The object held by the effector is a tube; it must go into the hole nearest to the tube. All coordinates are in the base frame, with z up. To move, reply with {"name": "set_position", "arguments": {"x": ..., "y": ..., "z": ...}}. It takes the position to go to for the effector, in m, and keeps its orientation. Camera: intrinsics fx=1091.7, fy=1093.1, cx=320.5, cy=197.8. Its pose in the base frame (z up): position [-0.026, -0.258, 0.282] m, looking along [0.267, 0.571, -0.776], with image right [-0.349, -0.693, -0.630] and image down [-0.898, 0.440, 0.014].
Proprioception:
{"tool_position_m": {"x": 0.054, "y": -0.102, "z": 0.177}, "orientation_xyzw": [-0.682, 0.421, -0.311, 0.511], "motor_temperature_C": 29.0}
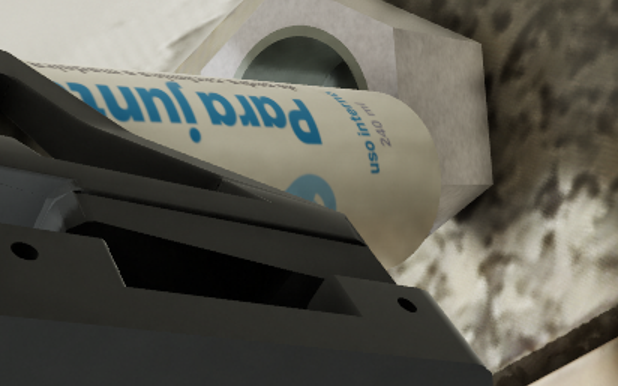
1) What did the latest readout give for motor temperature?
29.0 C

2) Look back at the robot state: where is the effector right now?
{"x": 0.054, "y": -0.102, "z": 0.177}

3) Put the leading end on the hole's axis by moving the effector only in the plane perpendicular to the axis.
{"name": "set_position", "arguments": {"x": 0.082, "y": -0.083, "z": 0.177}}
